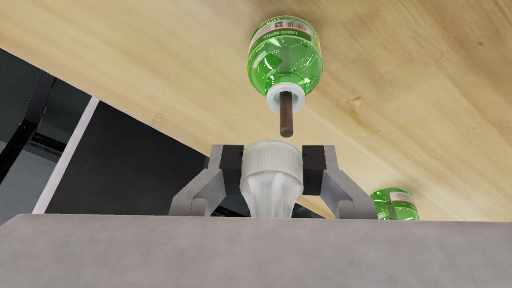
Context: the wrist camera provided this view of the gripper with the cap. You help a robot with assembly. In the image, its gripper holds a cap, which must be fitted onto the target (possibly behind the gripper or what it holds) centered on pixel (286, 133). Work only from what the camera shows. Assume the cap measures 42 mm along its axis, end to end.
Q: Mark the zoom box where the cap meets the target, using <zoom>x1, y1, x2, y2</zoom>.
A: <zoom>210, 90, 340, 220</zoom>
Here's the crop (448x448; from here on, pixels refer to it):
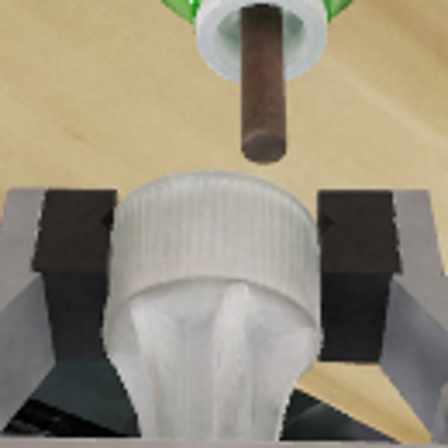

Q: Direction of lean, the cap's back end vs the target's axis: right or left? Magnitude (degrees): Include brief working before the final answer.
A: Leading end at (212, 238)
20 mm back along its center line: (210, 362)
If it were straight, that would be at (211, 363)
The difference has a component of 0.6 px left
At about 8.03 px/mm, that's 0.6 / 8.03 = 0.1 mm
Its back end leans asin(0.1 / 20) = 0° that way
Answer: 0°

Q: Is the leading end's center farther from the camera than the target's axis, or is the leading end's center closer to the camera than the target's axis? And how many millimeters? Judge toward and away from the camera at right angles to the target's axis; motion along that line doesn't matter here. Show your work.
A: Leading end at (212, 238), target at (264, 150)
Gap along the axis ≈ 18.0 mm
Pushed straight on, it lands at (213, 141)
Its miss has a component of 9.0 px closer to the camera
Scale that way ≈ 4.69 px/mm
Offset = 9.0 / 4.69 = 1.9 mm
Answer: closer, 1.9 mm
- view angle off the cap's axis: 51°
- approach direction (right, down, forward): [0.04, -0.75, 0.66]
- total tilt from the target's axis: 1°
